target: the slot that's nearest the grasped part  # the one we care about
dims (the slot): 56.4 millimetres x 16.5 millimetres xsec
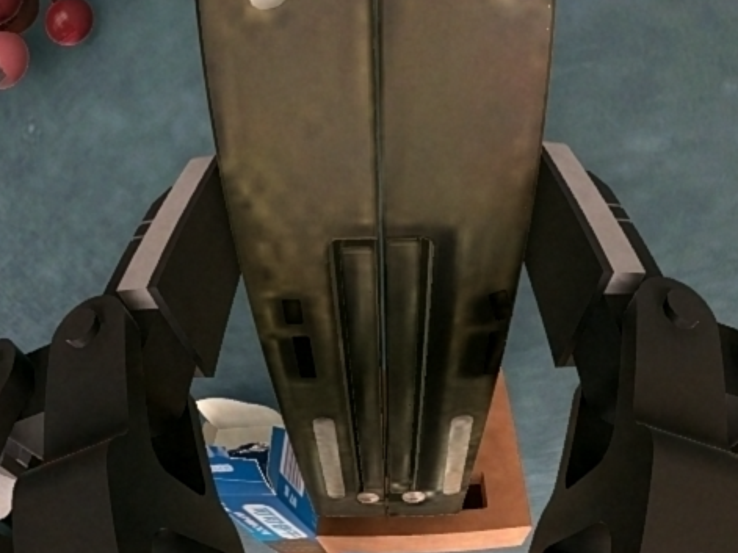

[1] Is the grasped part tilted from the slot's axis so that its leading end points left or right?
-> Left
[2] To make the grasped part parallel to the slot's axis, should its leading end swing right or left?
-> Right
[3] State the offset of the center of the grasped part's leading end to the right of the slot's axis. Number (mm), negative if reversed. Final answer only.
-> -11.2
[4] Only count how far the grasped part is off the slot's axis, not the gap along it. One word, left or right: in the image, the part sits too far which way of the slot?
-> left
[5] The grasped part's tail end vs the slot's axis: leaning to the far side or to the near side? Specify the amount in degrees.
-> 3 degrees to the far side
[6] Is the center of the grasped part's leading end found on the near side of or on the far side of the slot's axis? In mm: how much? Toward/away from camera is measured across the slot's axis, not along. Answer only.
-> 2.0 mm to the near side
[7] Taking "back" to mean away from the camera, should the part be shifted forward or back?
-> back
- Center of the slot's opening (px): (415, 494)
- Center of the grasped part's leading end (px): (387, 499)
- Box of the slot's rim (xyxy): [343, 471, 487, 514]
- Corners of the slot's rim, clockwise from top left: (346, 478), (483, 471), (487, 508), (343, 514)
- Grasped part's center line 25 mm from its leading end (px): (386, 466)
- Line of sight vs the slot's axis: 24 degrees
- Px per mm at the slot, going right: 2.5
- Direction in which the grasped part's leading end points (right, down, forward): [0.02, 0.75, 0.66]
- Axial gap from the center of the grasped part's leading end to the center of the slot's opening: 3.5 mm
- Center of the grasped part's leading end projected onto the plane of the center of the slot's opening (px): (387, 502)
